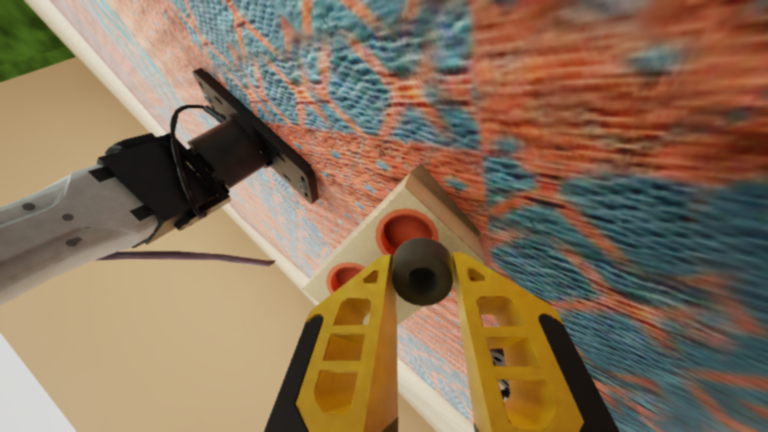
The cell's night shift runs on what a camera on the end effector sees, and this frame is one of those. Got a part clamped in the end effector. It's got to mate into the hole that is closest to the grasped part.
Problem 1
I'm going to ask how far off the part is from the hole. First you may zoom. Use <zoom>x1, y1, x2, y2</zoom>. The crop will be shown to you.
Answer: <zoom>350, 190, 500, 340</zoom>
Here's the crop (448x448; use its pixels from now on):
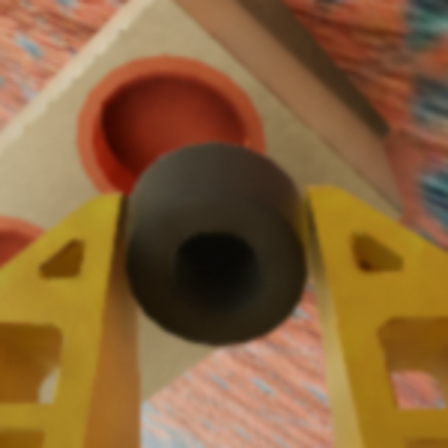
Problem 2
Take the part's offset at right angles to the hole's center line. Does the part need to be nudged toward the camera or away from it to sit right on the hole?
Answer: Away from it
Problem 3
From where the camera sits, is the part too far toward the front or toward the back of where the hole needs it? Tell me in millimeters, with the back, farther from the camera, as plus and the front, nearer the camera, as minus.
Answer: -2 mm
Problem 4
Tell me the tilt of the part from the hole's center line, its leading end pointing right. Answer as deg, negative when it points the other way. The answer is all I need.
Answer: -3
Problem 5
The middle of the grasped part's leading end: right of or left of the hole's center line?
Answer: right
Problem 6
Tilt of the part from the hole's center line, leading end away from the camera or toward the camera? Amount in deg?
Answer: away, 2°
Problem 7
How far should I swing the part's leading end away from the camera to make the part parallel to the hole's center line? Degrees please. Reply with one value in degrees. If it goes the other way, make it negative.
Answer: -2
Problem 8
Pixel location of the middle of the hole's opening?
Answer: (168, 144)
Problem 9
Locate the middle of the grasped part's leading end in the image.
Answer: (215, 219)
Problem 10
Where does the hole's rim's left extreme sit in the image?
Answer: (91, 130)
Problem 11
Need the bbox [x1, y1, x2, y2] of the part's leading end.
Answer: [127, 139, 305, 294]
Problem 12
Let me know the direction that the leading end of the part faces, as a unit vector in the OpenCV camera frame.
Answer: [0.13, -0.34, 0.93]
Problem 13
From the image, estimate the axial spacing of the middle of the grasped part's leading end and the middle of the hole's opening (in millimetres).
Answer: 24 mm
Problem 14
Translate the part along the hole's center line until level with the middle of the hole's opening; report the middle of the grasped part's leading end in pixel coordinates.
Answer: (222, 145)
